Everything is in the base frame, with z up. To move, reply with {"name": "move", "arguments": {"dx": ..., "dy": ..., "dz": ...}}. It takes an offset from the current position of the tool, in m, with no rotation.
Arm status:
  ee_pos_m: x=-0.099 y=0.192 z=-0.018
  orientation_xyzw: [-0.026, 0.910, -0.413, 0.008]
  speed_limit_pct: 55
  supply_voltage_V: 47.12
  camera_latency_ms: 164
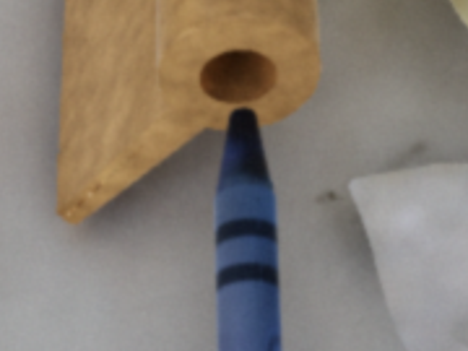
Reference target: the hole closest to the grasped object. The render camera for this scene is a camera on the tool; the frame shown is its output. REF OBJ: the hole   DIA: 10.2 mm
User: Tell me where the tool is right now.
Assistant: x=-0.099 y=0.192 z=-0.018
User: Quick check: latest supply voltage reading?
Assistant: 47.12 V
